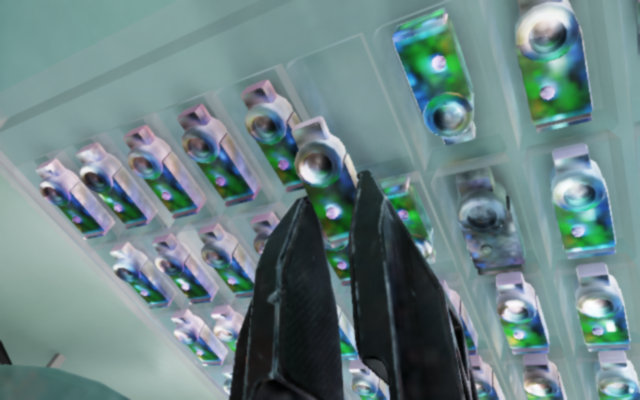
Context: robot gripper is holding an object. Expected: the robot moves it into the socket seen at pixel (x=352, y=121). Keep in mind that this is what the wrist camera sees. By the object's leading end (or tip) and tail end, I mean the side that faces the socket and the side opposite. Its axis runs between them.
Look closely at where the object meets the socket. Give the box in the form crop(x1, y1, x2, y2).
crop(170, 0, 530, 360)
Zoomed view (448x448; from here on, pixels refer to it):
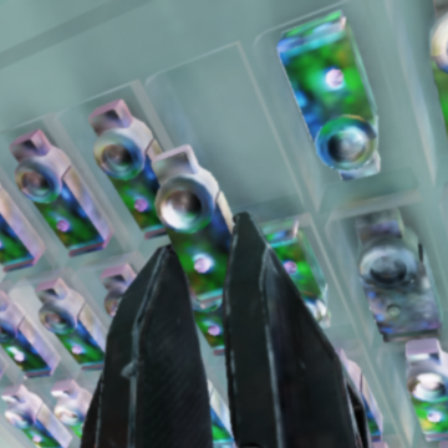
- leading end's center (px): (202,219)
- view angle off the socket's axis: 32°
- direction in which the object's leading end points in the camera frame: [0.17, -0.42, 0.89]

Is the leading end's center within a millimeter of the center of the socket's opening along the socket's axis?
no
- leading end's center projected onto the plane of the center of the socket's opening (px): (212,196)

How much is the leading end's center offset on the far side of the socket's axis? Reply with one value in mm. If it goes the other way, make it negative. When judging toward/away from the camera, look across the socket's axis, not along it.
12

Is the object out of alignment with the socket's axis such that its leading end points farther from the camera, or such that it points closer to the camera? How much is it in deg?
farther, 15°

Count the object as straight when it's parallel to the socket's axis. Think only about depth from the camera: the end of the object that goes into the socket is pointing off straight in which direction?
Away from the camera
